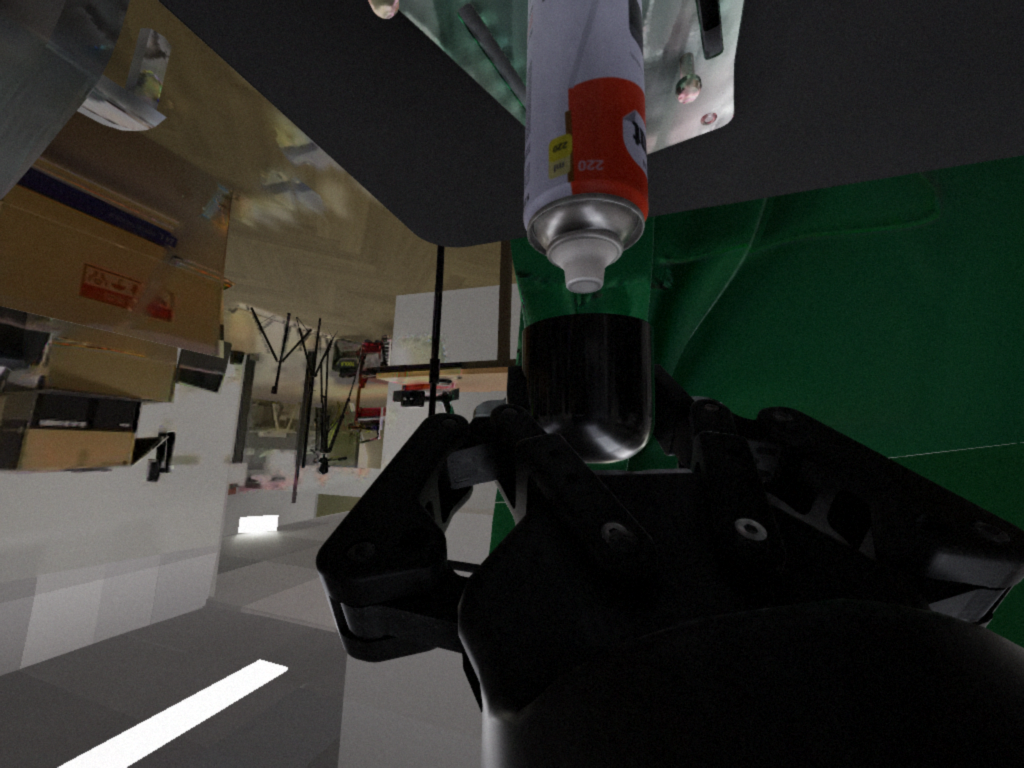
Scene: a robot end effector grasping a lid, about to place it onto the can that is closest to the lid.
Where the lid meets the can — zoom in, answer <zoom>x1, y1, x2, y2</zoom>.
<zoom>460, 180, 740, 460</zoom>
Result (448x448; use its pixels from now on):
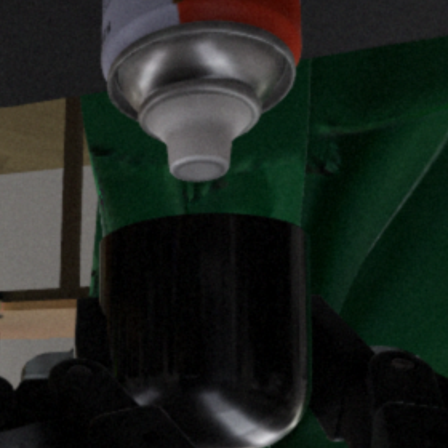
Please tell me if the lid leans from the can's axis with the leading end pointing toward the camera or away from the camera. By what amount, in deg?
0.4 degrees toward
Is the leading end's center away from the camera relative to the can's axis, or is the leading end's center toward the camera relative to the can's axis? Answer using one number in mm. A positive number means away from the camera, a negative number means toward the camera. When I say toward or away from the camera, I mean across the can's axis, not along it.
1.5
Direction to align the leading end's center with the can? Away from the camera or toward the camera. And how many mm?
1.5 mm toward
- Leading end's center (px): (201, 246)
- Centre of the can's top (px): (199, 171)
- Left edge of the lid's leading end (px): (100, 249)
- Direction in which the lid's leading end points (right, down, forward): [0.02, -0.99, 0.15]
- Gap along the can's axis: 20.0 mm
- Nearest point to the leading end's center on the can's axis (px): (199, 244)
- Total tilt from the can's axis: 0.5 degrees
